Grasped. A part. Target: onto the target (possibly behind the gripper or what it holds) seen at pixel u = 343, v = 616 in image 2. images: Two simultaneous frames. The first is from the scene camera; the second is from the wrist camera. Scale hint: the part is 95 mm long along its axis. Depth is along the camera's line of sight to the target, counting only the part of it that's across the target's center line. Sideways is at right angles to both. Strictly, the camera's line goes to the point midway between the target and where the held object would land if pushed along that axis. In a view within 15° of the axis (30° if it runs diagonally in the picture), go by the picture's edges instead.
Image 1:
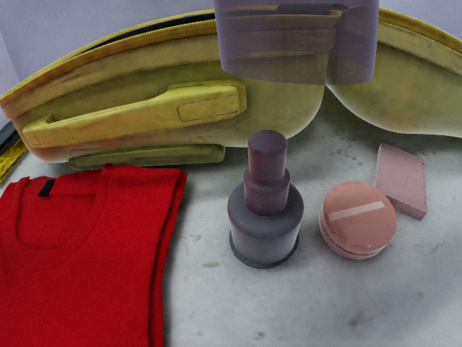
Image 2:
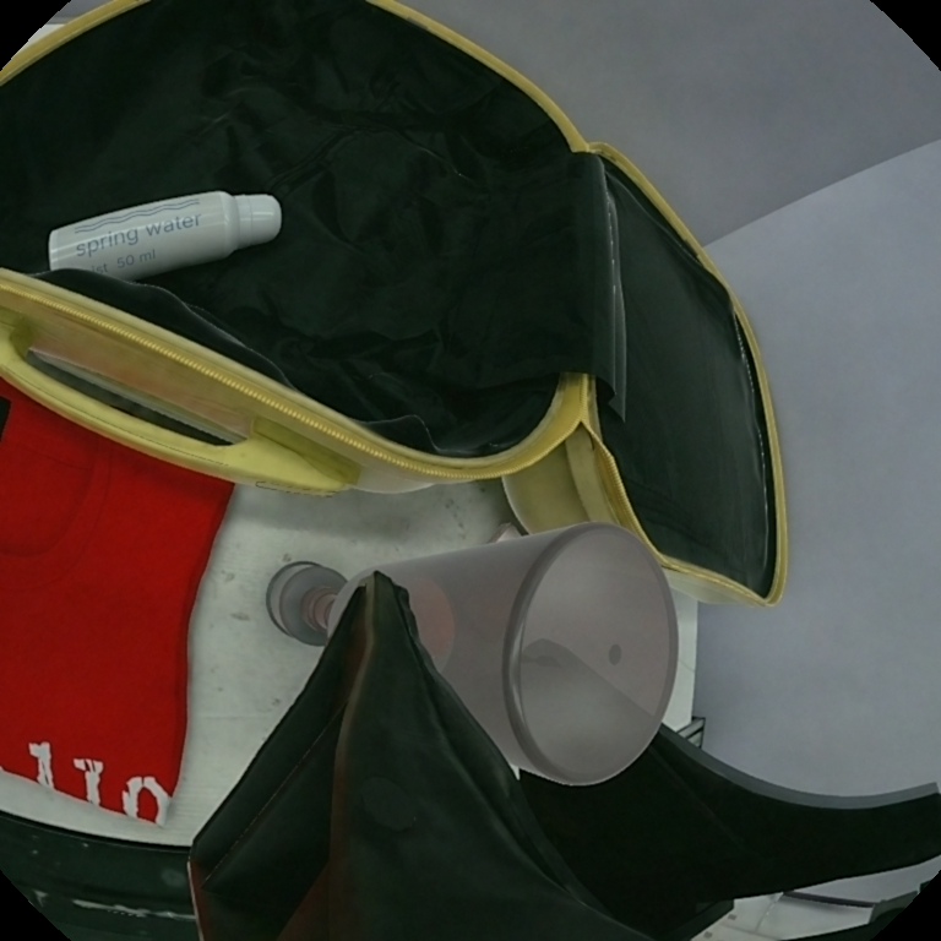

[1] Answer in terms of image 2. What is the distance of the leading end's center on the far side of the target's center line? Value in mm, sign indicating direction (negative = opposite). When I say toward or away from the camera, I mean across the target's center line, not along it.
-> 10.1
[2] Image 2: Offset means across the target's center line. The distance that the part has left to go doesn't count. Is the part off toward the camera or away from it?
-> away
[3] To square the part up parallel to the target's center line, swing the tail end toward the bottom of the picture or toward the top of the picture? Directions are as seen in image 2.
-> Down
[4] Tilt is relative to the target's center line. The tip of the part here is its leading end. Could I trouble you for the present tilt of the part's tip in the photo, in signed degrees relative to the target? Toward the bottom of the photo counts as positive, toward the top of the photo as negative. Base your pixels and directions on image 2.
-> +4°
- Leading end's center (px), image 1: [297, 62]
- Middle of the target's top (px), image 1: [267, 139]
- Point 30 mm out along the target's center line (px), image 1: [266, 65]
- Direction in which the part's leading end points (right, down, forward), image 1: [0.10, 0.76, 0.65]
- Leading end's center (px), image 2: [395, 631]
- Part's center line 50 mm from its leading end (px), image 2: [474, 643]
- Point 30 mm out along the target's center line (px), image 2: [367, 626]
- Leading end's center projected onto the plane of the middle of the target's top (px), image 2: [365, 621]
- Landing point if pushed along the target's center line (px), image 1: [292, 137]
